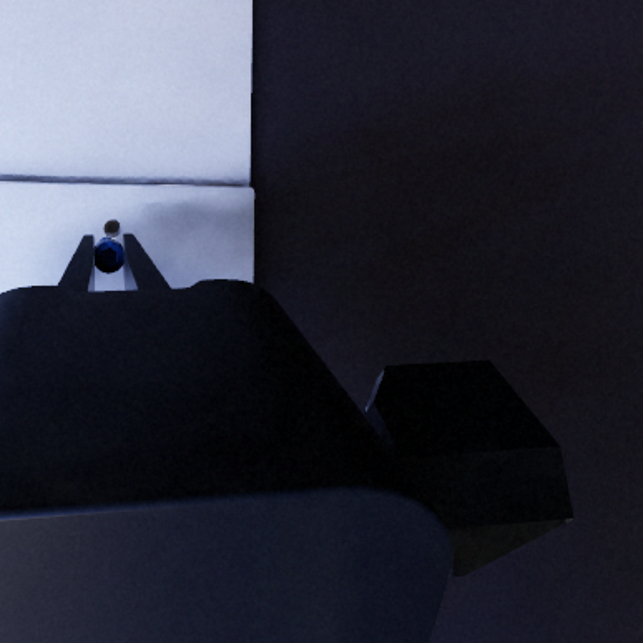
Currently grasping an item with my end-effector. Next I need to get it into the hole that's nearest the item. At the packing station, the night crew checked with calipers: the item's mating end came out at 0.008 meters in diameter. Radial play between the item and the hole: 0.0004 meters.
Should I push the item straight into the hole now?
No. Shift the item 0.4 cm right and 0.4 cm up in the image. Then push it straight in.
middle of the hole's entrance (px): (112, 228)
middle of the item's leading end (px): (106, 245)
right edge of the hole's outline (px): (121, 228)
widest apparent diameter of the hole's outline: 18 px
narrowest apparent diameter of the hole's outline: 17 px
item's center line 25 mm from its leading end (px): (108, 255)
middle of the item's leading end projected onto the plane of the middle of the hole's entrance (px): (105, 237)
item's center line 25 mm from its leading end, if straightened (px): (108, 255)
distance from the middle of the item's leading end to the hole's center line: 0.6 cm
